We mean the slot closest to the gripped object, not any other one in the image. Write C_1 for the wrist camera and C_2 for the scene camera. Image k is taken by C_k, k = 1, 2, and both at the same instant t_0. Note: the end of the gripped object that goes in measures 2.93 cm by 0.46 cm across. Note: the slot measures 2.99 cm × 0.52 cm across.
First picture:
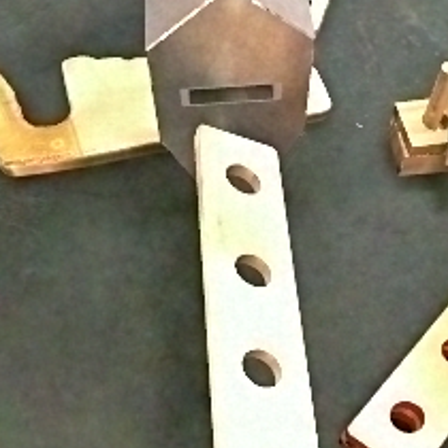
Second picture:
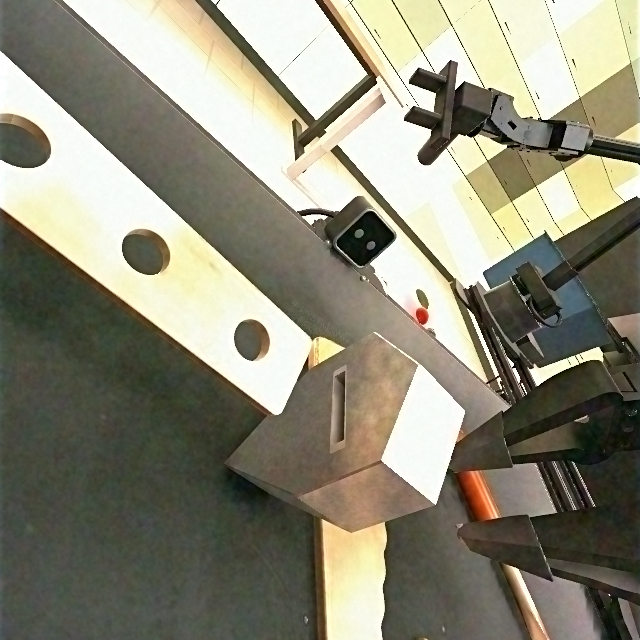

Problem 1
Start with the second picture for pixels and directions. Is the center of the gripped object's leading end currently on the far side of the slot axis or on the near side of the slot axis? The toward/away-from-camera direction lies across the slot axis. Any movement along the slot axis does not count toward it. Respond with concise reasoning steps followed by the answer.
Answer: The second picture: leading end at (293, 378), slot at (338, 405)
The first picture: leading end at (236, 141), slot at (231, 94)
Let g be the gap along the axis, d the offset away from the second picture's camera, and s the offset downward in the second picture
s ≈ 2.7 mm
In the second picture it looks 16.3 mm out along the axis: 0.81 g + 0.58 d - 0.01 s = 16.3
In the first picture it looks 0.2 mm across the axis (right is positive): -0.83 d + 0.56 s = 0.2
Solving: g = 19.0 mm, d = 1.6 mm
Answer: Far side
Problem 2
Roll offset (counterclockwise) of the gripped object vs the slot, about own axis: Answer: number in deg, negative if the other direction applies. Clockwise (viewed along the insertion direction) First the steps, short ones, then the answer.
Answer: Across its leading end, its midline runs from (275, 417) to (310, 343)
Matched to the slot, that would run from (289, 413) to (298, 348)
So it's rolled about 23° clockwise
Answer: -23
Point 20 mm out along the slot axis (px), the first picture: (234, 135)
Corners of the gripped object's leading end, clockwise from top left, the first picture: (198, 122), (275, 147), (270, 158), (194, 134)
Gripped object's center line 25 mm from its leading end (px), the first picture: (241, 195)
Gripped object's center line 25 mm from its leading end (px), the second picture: (236, 330)
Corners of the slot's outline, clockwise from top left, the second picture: (334, 376), (345, 370), (344, 439), (331, 445)
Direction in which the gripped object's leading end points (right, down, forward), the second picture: [0.64, 0.62, 0.45]
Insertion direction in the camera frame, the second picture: [0.65, 0.62, 0.44]
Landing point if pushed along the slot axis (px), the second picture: (331, 409)
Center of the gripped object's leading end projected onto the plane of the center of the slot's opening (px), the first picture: (232, 103)
